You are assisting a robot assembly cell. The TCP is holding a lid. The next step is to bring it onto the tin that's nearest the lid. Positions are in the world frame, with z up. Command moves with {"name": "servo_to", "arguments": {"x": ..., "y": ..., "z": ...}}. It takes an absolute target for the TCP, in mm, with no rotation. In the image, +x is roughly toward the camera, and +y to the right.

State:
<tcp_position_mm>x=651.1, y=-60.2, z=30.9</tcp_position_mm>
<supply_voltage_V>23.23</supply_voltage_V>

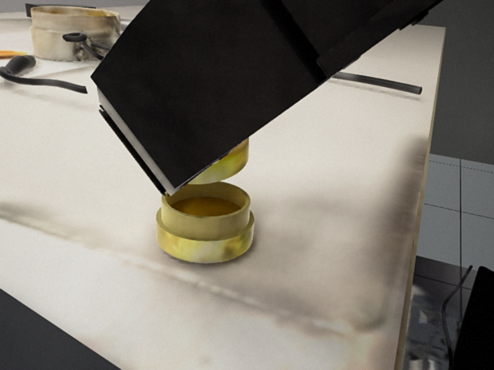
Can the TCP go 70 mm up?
{"name": "servo_to", "arguments": {"x": 651.1, "y": -60.2, "z": 100.9}}
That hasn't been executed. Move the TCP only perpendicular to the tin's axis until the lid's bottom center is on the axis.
{"name": "servo_to", "arguments": {"x": 658.1, "y": -58.0, "z": 30.9}}
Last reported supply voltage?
23.23 V
